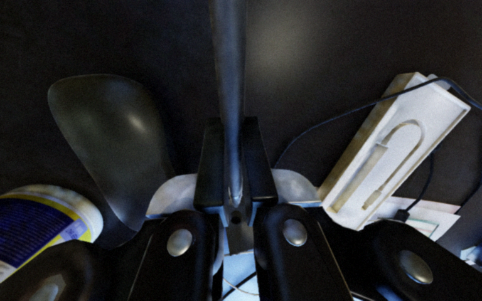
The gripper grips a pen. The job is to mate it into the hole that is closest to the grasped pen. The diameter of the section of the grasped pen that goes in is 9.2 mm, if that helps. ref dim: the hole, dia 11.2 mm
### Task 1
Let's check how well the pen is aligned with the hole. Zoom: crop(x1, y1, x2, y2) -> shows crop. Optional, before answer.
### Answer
crop(170, 170, 270, 270)
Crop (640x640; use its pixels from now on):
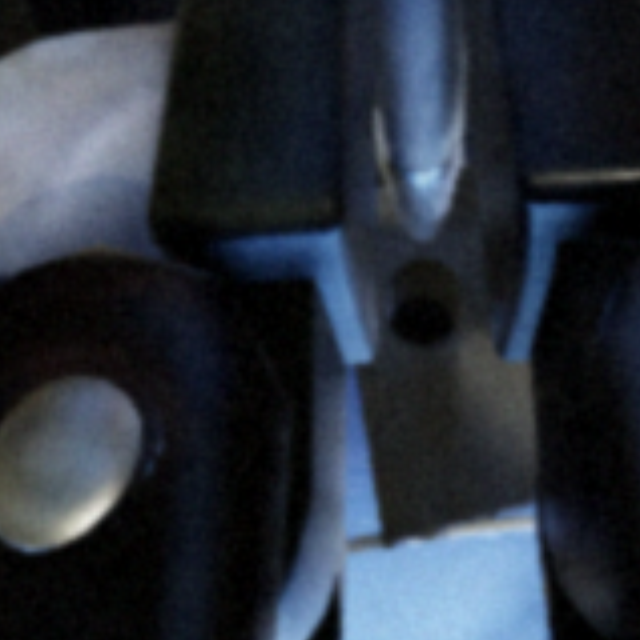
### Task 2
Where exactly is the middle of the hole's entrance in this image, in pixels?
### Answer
(423, 300)
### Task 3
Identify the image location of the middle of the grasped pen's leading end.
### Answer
(422, 224)
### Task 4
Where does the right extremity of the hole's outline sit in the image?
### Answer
(463, 300)
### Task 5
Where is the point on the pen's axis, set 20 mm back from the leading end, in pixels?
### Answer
(419, 139)
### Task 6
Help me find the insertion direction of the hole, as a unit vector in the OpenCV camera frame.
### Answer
[-0.04, 0.56, 0.83]
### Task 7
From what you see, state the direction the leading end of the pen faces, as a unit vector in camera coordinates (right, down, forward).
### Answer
[-0.01, 0.72, 0.69]
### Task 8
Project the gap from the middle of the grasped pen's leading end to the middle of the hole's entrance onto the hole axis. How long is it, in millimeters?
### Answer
Unclear when looking along the axis: about 19 to 34 mm. A side view would settle it.
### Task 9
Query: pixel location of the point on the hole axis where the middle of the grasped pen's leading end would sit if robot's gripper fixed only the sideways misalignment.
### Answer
(424, 266)
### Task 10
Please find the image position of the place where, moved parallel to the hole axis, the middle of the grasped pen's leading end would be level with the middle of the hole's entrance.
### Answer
(421, 264)
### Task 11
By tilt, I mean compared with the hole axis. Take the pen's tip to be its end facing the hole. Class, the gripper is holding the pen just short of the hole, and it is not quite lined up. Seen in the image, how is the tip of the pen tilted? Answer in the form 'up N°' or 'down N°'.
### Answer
down 12°
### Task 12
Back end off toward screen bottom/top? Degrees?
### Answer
Toward screen top, 12°
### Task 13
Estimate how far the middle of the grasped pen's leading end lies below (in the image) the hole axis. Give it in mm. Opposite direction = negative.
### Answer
-4.7
